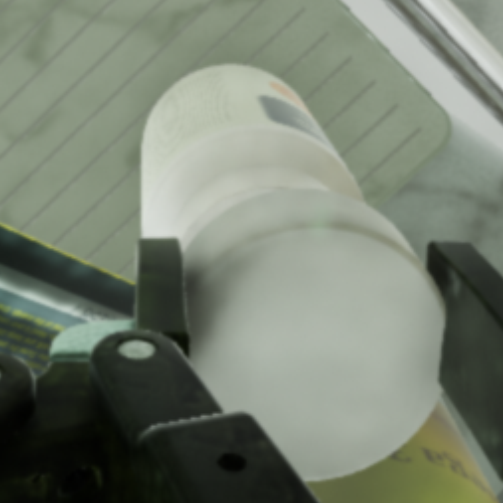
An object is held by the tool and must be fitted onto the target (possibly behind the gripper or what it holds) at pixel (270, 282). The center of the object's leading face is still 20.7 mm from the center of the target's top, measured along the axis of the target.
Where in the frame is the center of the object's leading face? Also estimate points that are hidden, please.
[295, 311]
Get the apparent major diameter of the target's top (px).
203 px
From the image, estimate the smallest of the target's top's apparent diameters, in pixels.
186 px
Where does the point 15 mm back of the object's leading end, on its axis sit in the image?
[310, 355]
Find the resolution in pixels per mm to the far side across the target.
4.6
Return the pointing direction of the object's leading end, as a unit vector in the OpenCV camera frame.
[-0.03, -0.19, 0.98]
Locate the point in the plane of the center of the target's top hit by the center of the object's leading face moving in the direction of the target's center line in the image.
[278, 262]
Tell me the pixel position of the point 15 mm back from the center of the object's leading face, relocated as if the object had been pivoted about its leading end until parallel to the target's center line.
[310, 354]
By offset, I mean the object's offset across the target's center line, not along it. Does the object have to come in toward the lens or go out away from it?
out
